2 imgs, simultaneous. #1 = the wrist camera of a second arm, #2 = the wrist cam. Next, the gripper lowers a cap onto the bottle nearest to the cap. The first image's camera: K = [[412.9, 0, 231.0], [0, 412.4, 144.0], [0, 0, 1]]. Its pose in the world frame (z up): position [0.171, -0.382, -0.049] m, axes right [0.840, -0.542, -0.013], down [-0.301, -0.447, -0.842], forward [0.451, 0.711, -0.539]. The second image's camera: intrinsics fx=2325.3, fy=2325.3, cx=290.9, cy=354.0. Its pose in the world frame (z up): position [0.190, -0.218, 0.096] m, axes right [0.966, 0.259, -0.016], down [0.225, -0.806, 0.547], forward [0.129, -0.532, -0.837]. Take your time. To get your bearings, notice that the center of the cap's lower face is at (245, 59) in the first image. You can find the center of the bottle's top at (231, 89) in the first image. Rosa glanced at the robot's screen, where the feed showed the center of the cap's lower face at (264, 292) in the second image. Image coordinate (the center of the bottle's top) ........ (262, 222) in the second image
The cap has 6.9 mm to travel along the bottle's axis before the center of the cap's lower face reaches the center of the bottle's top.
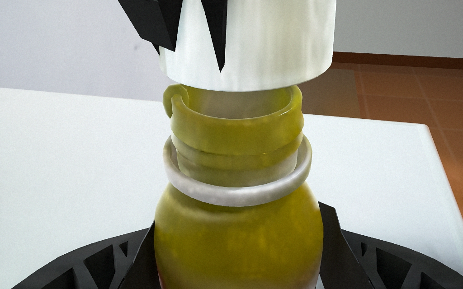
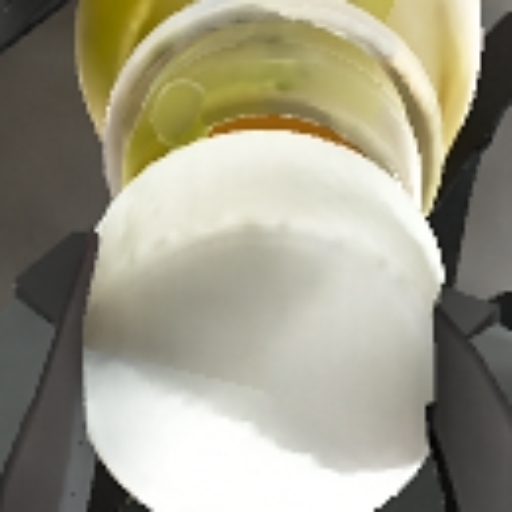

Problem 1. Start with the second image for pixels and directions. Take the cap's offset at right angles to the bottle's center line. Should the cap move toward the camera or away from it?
toward
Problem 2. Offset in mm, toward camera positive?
-3.0 mm
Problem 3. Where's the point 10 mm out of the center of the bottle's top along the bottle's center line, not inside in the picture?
(259, 280)
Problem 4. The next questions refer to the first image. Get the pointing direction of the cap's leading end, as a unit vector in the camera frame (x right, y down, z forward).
[0.04, 0.87, 0.50]
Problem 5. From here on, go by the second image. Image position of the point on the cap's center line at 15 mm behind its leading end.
(263, 380)
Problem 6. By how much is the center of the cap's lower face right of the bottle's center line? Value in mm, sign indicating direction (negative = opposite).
+0.5
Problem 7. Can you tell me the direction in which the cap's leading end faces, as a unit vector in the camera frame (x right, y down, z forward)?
[0.00, -0.50, 0.86]
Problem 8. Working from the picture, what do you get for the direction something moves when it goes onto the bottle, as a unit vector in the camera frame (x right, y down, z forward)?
[0.02, -0.55, 0.84]
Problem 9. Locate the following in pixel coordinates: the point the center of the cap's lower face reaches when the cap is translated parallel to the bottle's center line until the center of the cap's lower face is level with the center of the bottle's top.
(266, 252)
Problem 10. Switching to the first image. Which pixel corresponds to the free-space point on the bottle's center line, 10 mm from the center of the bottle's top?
(231, 40)
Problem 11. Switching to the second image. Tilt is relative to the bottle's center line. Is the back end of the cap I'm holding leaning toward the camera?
Yes.
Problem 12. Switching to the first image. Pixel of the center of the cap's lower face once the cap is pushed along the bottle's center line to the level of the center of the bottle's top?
(244, 93)
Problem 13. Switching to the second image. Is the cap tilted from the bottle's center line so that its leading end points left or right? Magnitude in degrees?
Left, 1°
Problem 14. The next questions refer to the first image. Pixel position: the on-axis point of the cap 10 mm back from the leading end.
(243, 3)
